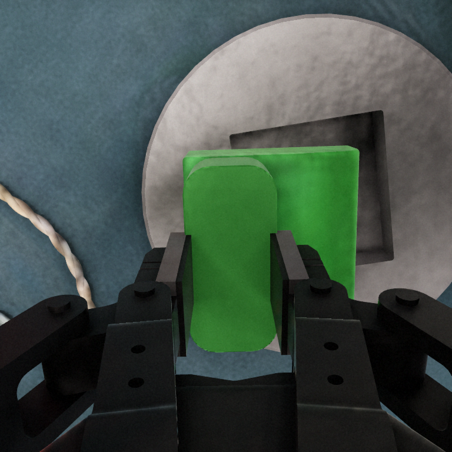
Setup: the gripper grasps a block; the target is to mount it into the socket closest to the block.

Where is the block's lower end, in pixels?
[269, 228]
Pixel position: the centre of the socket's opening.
[314, 199]
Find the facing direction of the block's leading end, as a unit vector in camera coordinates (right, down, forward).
[0.00, -0.24, 0.97]
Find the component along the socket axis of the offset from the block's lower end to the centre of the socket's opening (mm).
24.2
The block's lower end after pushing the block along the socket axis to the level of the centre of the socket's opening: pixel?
[264, 214]
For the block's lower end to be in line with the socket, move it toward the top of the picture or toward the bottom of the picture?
Up
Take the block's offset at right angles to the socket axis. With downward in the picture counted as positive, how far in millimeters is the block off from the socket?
+6.9 mm
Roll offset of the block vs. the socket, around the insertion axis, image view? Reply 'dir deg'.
cw 7
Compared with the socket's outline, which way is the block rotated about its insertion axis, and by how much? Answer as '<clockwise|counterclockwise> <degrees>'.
clockwise 7
